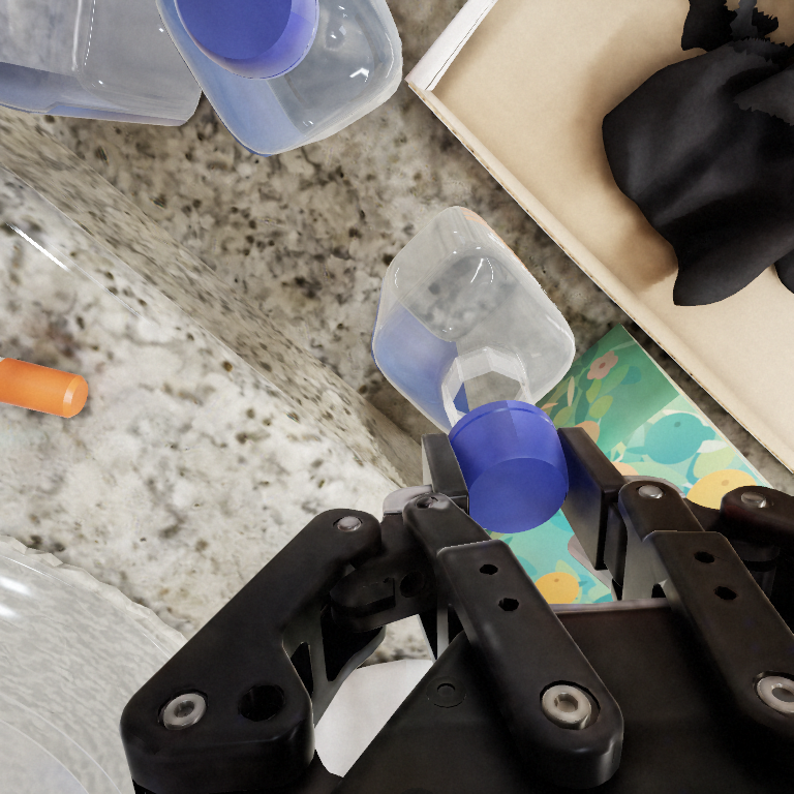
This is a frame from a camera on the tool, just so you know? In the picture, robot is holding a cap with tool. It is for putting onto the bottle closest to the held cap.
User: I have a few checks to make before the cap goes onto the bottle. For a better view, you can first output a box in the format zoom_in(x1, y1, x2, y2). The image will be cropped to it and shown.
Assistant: zoom_in(400, 340, 600, 540)
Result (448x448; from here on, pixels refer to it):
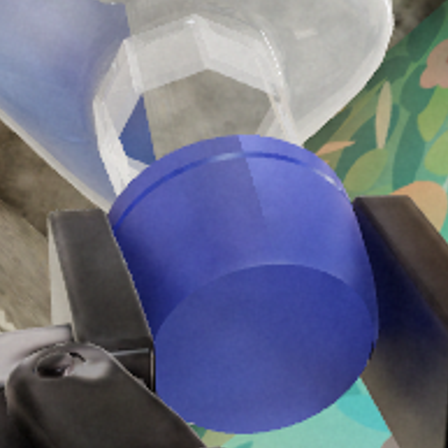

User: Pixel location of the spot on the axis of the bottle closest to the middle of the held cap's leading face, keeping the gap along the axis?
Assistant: [208, 177]

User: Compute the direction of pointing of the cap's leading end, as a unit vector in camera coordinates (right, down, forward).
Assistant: [-0.06, -0.53, 0.85]

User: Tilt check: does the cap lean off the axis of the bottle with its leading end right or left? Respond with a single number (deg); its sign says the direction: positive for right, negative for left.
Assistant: -1.5

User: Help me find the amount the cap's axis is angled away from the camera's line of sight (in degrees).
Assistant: 38.7°

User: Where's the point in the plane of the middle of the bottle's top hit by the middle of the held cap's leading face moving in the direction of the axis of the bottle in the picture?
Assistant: [216, 212]

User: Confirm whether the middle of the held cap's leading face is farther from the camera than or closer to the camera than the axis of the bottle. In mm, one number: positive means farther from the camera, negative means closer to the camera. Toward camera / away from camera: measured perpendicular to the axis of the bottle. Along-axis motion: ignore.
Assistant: 9

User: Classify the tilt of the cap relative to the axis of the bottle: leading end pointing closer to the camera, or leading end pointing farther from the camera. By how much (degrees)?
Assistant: closer, 10.0°

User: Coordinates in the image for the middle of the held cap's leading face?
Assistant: [223, 236]

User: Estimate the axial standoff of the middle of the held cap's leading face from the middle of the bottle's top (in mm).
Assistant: 7 mm
